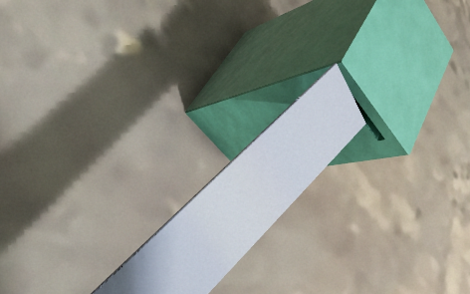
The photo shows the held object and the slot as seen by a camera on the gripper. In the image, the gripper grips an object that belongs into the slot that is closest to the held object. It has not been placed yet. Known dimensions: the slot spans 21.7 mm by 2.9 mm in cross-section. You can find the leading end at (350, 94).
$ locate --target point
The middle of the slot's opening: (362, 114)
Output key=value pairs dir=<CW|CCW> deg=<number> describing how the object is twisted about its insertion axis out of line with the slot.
dir=CW deg=4
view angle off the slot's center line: 50°
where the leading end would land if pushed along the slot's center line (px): (356, 84)
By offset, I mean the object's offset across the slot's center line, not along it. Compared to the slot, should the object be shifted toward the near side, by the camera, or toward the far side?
Toward the far side, 10.4 mm.
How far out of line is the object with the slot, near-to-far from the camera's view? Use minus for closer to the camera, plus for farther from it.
-10.4 mm
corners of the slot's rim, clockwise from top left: (338, 88), (346, 86), (385, 139), (377, 141)
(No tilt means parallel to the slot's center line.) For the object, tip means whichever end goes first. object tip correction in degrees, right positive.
-13
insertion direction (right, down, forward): [0.46, -0.73, 0.50]
